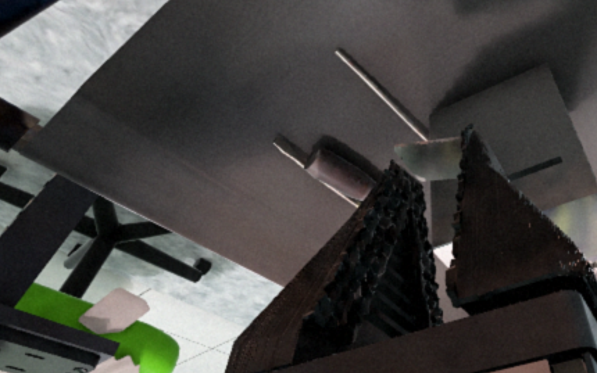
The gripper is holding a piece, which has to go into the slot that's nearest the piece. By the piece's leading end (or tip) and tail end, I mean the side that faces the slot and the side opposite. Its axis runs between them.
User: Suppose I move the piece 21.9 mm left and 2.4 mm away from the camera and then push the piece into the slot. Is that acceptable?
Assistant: Not yet. That move goes the wrong way. Twist the piece 20 degrees counterclockwise, as seen from its tail end. Shift the piece 21.9 mm right and 2.4 mm away from the camera. Then push it straight in.
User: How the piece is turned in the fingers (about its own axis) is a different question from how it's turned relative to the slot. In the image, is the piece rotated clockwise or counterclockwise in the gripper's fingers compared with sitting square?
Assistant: clockwise
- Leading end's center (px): (453, 177)
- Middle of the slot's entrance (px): (521, 173)
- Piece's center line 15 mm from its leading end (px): (434, 150)
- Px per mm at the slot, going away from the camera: 1.9
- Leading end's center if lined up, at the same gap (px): (503, 140)
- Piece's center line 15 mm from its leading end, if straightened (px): (433, 150)
